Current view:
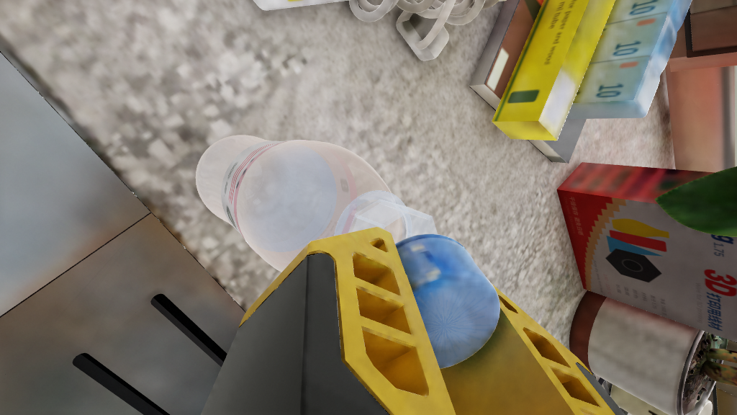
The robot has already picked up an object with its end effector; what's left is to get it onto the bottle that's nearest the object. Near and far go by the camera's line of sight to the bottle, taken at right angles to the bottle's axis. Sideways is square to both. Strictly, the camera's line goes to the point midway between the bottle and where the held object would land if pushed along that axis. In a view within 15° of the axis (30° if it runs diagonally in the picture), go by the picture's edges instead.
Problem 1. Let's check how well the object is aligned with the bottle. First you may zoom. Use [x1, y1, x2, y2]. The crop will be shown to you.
[270, 205, 480, 415]
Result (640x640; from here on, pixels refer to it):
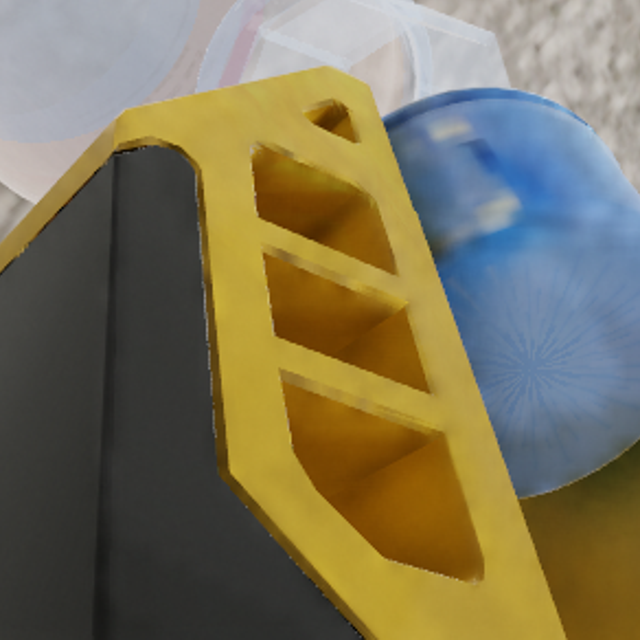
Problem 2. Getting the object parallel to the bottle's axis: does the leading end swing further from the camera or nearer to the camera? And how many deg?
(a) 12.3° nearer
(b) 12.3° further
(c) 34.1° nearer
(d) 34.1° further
a
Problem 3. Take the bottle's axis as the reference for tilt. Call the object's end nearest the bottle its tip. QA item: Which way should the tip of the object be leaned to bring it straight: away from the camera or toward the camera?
The tip should be leaned 12.3° toward the camera.
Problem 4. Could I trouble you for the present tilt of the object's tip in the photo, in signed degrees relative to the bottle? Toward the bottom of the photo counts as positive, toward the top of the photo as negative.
-21.1°
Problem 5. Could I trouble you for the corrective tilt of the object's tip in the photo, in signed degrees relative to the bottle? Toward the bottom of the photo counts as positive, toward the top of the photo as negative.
+21.1°
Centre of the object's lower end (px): [457, 232]
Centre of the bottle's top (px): [420, 139]
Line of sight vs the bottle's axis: 42.5°
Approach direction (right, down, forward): [-0.54, -0.18, 0.82]
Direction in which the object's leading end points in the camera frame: [-0.19, -0.41, 0.89]
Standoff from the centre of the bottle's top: 7.6 mm
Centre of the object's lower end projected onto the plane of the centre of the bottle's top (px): [408, 207]
